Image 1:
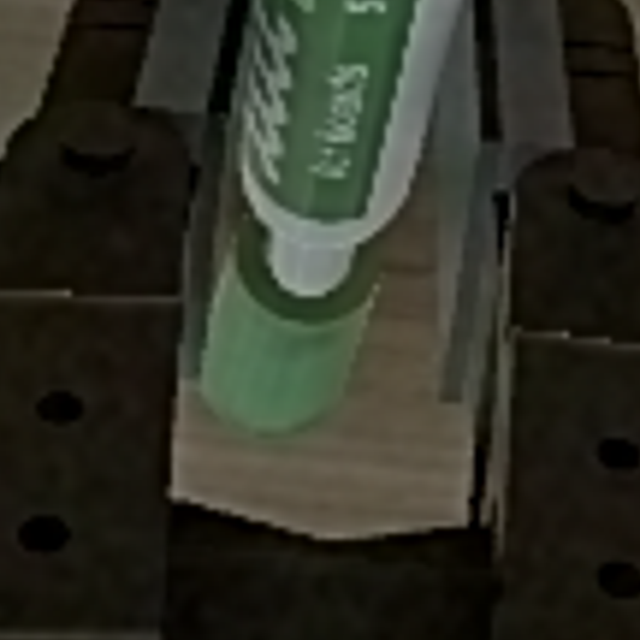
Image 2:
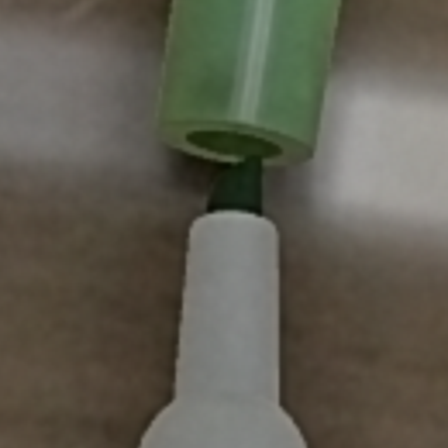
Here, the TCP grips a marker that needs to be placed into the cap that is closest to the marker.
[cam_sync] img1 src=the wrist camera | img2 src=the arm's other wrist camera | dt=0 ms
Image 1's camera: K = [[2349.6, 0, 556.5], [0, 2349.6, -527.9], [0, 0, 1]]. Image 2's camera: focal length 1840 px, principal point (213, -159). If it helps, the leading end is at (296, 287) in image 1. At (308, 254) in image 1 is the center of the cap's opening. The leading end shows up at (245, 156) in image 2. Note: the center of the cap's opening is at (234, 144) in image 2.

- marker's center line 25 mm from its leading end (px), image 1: (314, 186)
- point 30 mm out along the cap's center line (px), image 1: (364, 89)
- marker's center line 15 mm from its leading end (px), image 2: (239, 314)
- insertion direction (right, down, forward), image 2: [0.15, -0.91, 0.39]
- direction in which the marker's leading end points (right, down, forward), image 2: [0.05, -0.85, 0.53]
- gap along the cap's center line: 2.3 mm
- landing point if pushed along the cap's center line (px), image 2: (249, 133)
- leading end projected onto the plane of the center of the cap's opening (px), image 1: (292, 299)
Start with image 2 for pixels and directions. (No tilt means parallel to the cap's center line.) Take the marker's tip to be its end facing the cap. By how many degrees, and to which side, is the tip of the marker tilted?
6° to the left
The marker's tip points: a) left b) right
a
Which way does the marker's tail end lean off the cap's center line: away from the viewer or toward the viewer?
toward
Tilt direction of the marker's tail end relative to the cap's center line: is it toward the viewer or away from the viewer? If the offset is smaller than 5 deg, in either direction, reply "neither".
toward
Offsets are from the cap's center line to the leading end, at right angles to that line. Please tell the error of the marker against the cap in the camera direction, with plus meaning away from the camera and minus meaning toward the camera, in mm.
-5.3 mm
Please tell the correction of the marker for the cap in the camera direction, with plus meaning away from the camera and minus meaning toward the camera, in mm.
+5.3 mm
